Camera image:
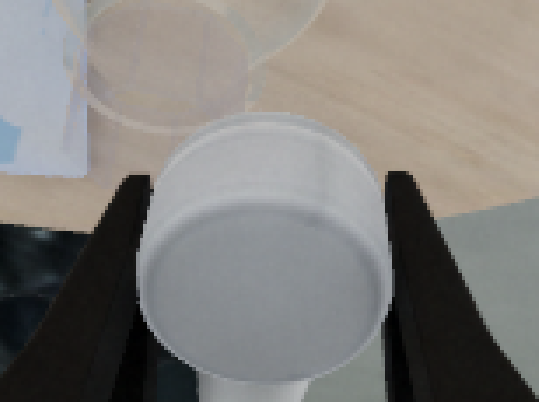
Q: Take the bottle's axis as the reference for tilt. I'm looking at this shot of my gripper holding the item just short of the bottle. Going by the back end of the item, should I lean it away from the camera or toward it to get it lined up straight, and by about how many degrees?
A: Away from the camera, 20°
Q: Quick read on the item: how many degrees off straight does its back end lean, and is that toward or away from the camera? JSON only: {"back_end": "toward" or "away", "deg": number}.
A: {"back_end": "toward", "deg": 20}
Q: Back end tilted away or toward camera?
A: toward
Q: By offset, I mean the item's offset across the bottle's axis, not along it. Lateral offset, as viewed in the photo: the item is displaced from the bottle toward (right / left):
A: Right
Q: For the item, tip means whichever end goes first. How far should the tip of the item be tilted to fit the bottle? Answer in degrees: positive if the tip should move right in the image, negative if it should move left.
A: -2°
